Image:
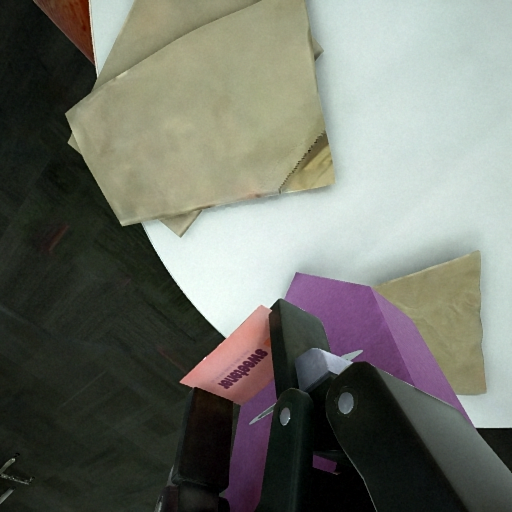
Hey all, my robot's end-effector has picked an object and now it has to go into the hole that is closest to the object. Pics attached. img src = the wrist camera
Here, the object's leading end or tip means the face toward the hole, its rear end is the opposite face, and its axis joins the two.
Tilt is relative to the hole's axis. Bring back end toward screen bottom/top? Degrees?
Toward screen top, 7.8°
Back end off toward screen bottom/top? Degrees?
Toward screen bottom, 7.8°
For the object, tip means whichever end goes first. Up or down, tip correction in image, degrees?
Down 7.8°
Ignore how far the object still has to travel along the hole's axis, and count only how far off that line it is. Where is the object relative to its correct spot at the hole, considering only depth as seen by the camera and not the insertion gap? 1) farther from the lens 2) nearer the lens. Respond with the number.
2
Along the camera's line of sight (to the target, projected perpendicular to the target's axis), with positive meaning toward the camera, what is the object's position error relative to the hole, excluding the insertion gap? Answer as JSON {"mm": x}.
{"mm": 4.5}
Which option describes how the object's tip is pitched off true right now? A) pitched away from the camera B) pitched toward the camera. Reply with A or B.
A
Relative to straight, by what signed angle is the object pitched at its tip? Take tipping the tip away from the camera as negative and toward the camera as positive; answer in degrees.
-5.0°
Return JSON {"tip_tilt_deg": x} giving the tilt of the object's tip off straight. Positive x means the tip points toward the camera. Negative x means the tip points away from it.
{"tip_tilt_deg": -5.0}
